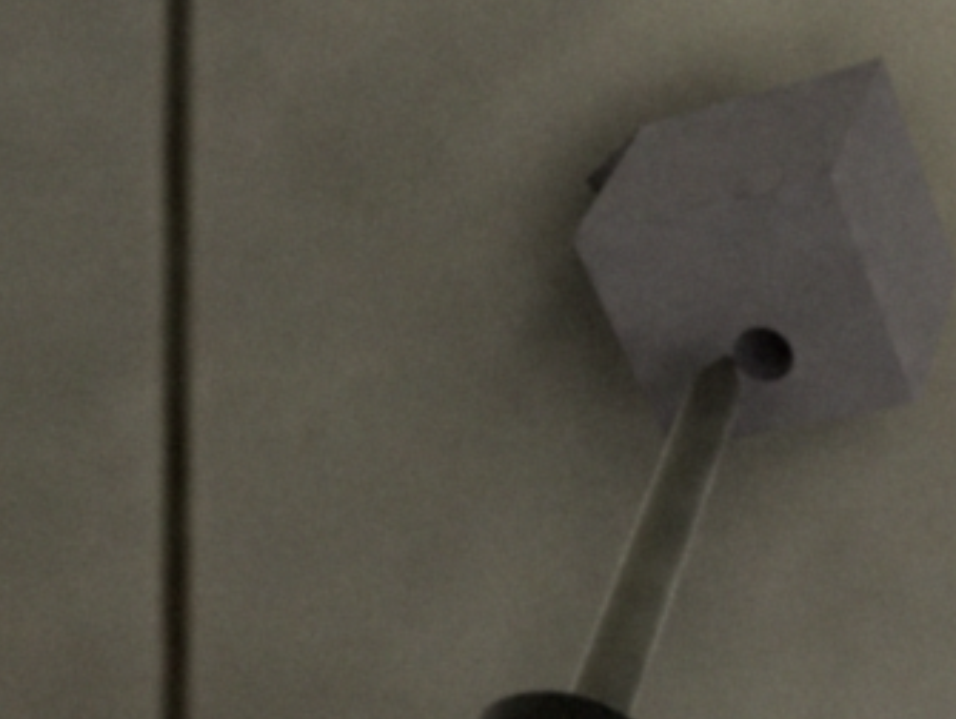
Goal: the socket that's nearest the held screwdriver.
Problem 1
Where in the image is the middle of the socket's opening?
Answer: (762, 354)
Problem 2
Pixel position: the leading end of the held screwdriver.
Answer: (726, 359)
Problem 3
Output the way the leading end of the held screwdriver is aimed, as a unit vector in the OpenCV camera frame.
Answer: [0.23, -0.58, 0.78]
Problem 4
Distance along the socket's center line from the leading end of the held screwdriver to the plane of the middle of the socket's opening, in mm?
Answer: 3 mm
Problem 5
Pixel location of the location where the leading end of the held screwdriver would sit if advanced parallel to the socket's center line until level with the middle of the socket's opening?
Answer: (734, 344)
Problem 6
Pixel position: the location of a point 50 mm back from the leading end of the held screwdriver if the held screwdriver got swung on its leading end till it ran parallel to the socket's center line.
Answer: (576, 685)
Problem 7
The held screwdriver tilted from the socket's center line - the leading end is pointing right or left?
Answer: left
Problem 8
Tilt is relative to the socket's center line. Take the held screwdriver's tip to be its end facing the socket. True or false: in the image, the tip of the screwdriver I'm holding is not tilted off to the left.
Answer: False
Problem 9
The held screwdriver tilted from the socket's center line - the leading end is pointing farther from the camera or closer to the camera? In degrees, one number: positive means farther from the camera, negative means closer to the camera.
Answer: 4
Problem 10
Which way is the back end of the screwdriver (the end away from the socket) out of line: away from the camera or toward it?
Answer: Toward it
